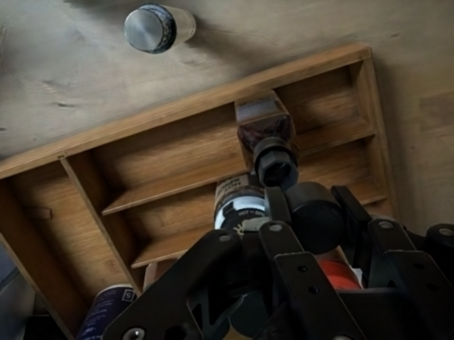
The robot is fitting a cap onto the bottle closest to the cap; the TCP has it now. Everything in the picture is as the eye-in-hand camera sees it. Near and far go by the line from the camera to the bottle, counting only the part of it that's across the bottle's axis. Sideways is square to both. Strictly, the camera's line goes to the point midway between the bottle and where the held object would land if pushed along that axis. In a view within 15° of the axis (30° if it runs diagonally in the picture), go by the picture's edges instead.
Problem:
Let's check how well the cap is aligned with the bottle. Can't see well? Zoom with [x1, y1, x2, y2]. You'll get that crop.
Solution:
[230, 120, 370, 260]
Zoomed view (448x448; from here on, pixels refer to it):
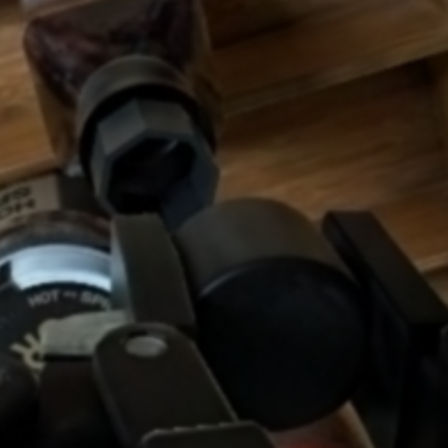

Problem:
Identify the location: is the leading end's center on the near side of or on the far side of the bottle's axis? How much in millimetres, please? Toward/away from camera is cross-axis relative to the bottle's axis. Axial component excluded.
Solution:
Far side, 3 mm

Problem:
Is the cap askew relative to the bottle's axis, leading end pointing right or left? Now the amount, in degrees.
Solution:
Left, 1°

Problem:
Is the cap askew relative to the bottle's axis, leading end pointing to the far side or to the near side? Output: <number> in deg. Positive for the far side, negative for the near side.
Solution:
+1
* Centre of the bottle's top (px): [158, 185]
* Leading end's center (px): [243, 277]
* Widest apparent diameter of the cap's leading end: 177 px
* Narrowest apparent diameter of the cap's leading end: 153 px
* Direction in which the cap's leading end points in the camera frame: [-0.01, -0.38, 0.93]
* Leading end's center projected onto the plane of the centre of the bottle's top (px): [205, 186]
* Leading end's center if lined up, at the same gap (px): [188, 276]
